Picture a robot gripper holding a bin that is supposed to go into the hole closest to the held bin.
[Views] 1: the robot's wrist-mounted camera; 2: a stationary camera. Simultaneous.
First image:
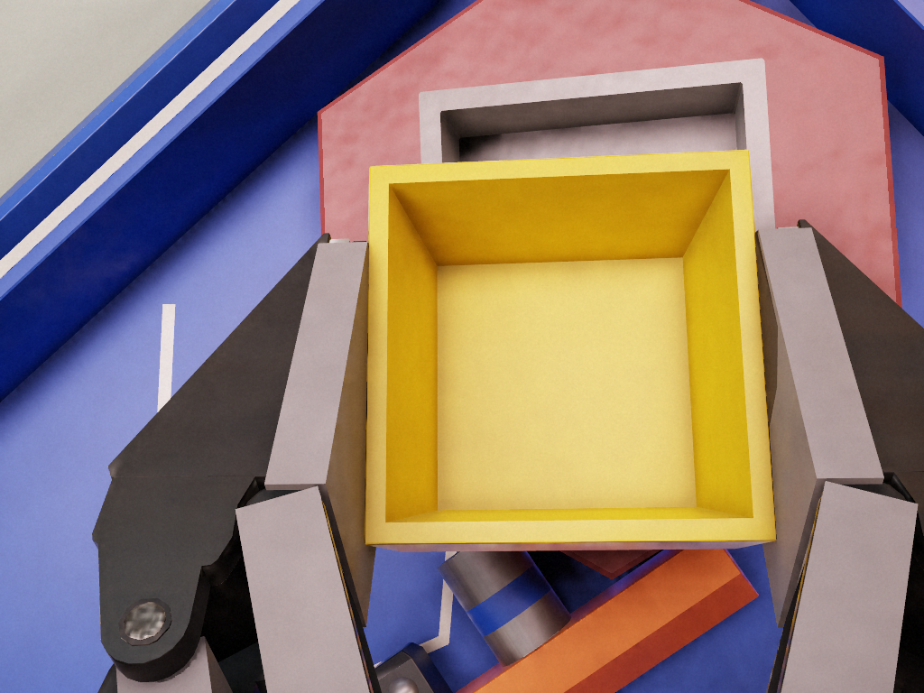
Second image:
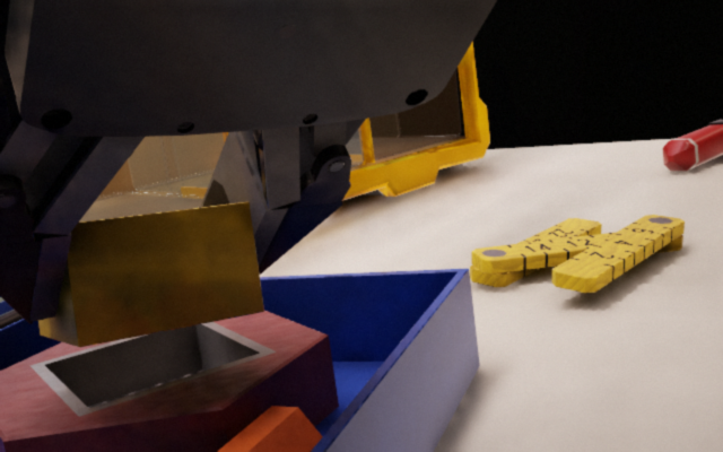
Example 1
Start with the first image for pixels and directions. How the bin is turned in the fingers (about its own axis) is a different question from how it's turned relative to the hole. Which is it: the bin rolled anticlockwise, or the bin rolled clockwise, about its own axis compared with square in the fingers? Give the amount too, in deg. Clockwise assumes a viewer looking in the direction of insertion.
0.3° anticlockwise
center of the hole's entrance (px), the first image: (594, 245)
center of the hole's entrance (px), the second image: (148, 359)
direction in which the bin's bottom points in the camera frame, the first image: [0.10, 0.22, 0.97]
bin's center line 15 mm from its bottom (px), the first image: (561, 364)
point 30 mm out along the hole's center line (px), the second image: (129, 258)
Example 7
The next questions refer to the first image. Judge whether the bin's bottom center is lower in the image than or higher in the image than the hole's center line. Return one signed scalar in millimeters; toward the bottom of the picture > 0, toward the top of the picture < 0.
22.7
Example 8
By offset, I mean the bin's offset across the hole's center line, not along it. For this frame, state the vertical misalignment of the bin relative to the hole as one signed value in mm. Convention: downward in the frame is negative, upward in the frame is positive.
-22.7 mm
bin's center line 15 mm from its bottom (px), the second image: (140, 267)
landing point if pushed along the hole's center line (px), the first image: (571, 389)
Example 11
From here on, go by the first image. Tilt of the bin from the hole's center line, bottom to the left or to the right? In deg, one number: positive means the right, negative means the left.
-4.9
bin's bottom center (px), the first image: (562, 385)
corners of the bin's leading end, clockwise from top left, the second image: (40, 335), (201, 306), (264, 311), (79, 347)
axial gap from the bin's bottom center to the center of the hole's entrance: 16.4 mm
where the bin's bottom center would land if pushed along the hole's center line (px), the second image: (159, 383)
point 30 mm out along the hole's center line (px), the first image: (581, 208)
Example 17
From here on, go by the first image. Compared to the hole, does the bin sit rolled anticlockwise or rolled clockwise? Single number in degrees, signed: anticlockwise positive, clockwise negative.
-0.7
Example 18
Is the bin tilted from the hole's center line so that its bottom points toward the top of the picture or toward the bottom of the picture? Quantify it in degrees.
8.7° down
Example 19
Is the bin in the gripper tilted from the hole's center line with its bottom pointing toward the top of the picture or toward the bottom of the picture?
down
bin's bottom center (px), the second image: (148, 324)
